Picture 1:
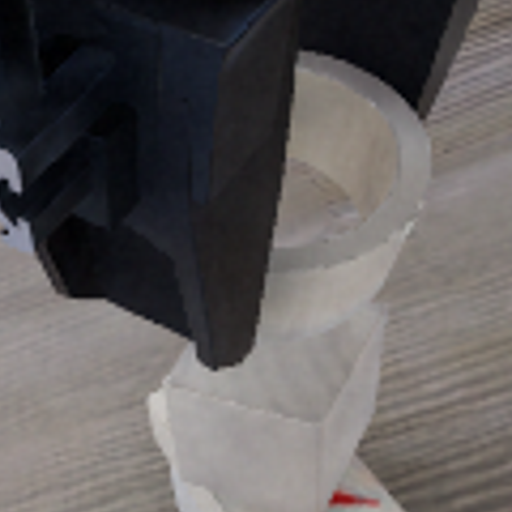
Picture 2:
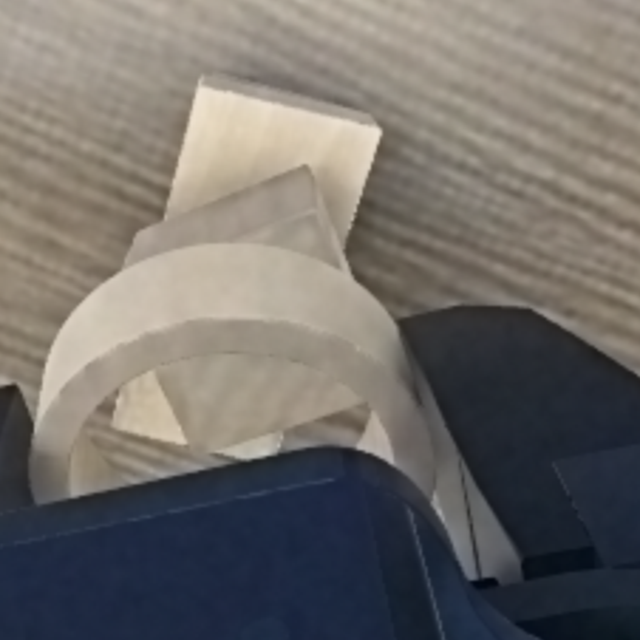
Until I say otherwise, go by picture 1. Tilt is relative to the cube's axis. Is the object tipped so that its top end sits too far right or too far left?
right
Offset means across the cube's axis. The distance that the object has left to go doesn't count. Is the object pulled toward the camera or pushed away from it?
pulled
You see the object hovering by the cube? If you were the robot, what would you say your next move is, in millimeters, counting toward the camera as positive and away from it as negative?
-1 mm
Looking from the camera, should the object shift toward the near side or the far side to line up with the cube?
Far side
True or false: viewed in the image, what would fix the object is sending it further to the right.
True
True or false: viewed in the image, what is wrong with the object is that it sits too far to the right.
False
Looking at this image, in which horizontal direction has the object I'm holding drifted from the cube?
To the left.
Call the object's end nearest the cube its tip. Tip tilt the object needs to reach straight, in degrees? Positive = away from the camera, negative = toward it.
-7°
